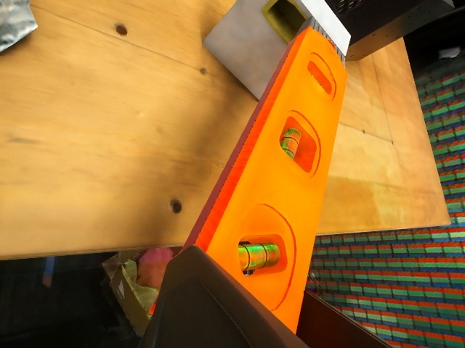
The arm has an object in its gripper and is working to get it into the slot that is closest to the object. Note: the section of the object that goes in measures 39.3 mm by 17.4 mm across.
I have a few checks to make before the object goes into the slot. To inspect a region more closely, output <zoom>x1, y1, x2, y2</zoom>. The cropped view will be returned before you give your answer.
<zoom>170, 0, 460, 290</zoom>
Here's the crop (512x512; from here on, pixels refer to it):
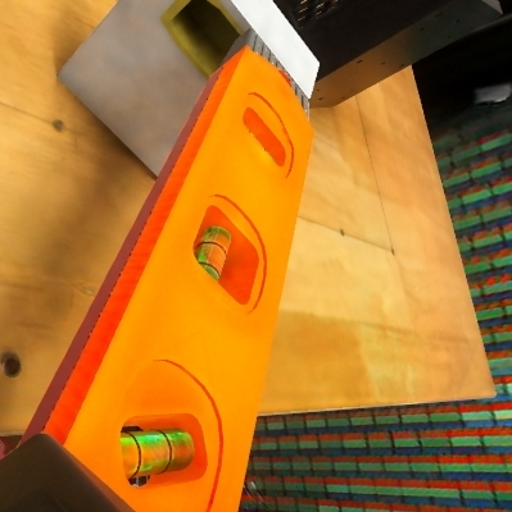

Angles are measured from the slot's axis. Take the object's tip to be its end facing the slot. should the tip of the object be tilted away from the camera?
no

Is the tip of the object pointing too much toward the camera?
No

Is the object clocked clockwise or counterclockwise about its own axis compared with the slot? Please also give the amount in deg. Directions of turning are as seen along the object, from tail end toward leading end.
counterclockwise, 0.2°

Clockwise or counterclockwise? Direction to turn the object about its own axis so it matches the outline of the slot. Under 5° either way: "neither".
neither

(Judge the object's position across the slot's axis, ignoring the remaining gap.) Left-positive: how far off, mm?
-24.7 mm

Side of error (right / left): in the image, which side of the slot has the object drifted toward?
Right

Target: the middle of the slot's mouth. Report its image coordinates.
(217,49)

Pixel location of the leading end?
(272,71)

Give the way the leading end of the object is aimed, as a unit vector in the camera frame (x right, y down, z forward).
[0.35, -0.71, 0.61]

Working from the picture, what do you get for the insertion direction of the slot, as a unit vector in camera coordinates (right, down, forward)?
[0.36, -0.76, 0.55]

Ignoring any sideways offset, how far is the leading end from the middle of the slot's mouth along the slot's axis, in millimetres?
6.0 mm

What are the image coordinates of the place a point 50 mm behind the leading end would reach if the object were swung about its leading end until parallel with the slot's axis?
(247,142)

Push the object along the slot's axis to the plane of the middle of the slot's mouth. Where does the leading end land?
(275,64)
